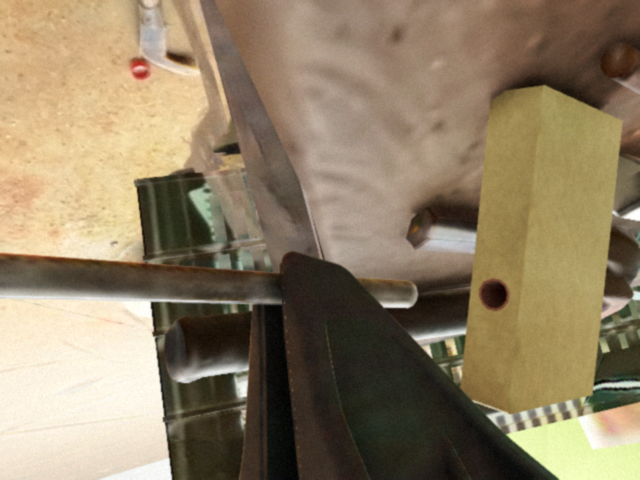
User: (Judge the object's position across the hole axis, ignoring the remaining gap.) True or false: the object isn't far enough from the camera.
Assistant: False

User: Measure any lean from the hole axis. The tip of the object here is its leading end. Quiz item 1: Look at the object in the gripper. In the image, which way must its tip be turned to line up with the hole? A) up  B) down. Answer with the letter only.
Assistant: A

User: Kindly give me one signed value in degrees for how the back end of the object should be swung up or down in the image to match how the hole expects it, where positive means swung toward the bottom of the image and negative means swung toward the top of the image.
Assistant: +2°
